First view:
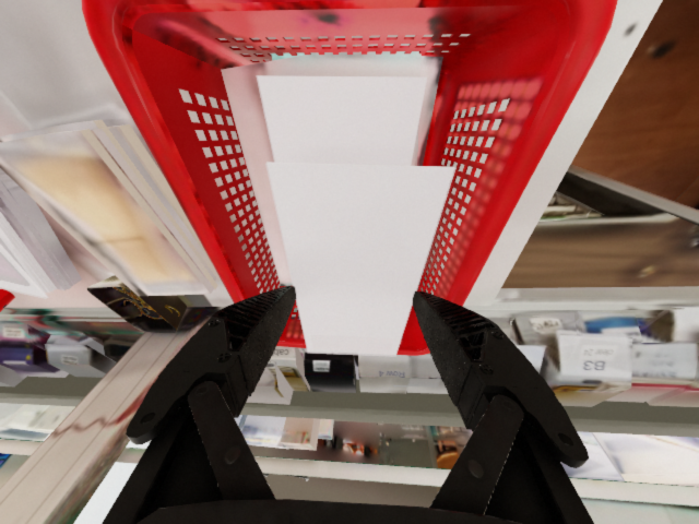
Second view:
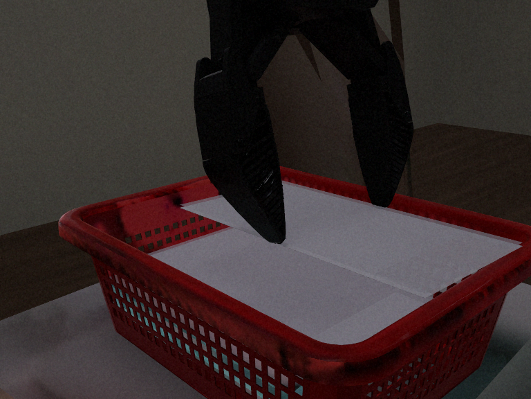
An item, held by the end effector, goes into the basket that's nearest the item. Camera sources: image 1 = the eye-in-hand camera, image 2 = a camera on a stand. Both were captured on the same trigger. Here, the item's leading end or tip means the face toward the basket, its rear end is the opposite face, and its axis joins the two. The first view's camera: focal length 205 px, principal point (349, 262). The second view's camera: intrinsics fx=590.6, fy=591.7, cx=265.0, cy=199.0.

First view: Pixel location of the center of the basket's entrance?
(339, 259)
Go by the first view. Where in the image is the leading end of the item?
(354, 292)
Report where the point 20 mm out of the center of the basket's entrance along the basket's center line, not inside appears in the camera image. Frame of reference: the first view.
(336, 280)
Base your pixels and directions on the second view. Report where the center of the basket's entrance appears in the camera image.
(286, 225)
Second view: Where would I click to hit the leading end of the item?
(334, 225)
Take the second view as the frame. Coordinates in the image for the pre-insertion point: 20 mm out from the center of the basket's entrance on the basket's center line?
(286, 192)
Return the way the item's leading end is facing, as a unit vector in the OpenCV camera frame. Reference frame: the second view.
[0.00, 0.96, 0.28]
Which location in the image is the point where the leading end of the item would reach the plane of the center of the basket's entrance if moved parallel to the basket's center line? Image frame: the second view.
(333, 232)
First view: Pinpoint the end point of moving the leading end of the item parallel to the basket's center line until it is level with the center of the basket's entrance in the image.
(354, 288)
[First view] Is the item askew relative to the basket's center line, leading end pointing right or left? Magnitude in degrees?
1° left
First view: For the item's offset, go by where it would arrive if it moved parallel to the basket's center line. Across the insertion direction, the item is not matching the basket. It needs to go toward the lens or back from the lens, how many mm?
Toward the lens, 26.6 mm.
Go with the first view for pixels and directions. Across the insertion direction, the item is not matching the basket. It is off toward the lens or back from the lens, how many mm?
Back from the lens, 26.6 mm.
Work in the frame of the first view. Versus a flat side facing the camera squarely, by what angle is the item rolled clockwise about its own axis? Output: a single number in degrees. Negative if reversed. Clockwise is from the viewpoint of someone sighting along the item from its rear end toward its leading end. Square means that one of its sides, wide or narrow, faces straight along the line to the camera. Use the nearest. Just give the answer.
1
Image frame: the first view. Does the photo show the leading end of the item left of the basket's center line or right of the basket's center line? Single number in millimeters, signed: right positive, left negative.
12.6
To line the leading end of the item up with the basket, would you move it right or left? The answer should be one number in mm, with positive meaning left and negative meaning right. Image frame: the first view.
12.6
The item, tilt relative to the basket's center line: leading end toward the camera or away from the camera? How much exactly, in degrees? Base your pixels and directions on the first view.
1° away
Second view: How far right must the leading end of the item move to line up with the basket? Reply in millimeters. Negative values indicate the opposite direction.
-27.4
